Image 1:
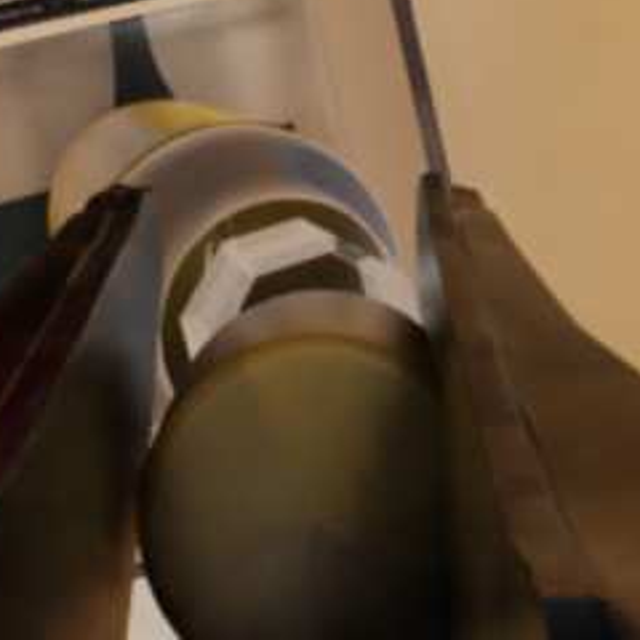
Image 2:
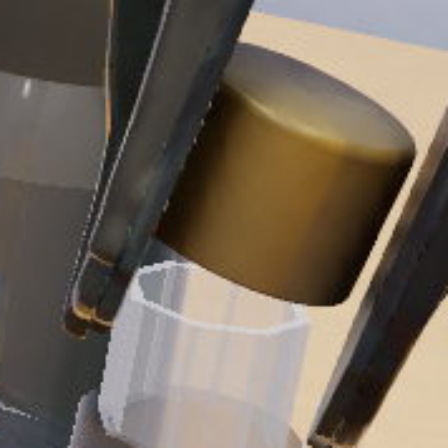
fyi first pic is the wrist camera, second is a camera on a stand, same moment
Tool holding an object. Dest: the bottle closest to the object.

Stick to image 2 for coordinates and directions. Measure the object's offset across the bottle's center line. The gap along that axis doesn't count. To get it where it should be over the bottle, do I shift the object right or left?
left

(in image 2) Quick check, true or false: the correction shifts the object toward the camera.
True

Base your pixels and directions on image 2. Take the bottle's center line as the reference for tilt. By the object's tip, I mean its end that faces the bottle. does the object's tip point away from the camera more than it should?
no

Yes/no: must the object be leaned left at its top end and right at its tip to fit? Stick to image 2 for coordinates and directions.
yes

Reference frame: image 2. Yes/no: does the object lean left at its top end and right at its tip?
no
